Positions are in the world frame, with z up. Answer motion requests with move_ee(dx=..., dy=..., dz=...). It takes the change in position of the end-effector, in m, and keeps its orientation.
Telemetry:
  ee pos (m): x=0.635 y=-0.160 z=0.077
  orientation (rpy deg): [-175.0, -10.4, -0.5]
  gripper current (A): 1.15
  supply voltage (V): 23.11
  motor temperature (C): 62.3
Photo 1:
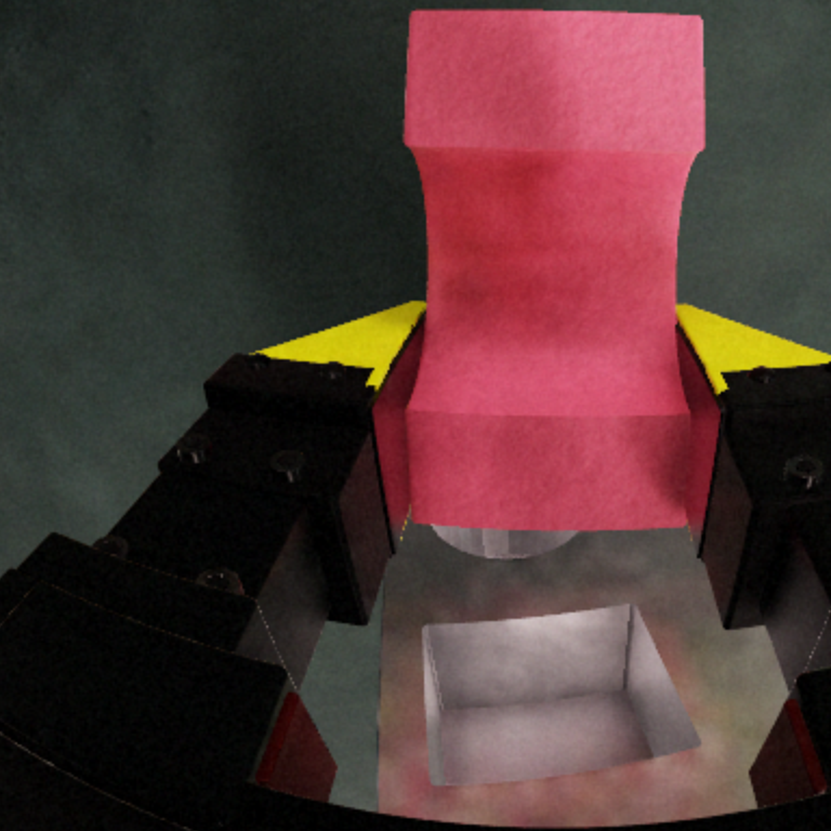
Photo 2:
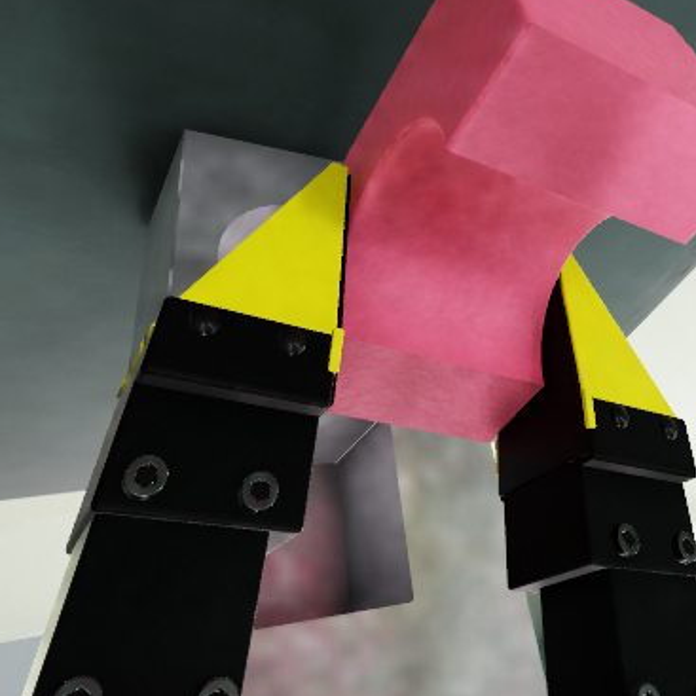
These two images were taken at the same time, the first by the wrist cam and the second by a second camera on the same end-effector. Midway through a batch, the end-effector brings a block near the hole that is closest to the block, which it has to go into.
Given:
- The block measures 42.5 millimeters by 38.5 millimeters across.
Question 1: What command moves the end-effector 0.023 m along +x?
move_ee(dx=0.023, dy=0.000, dz=0.000)
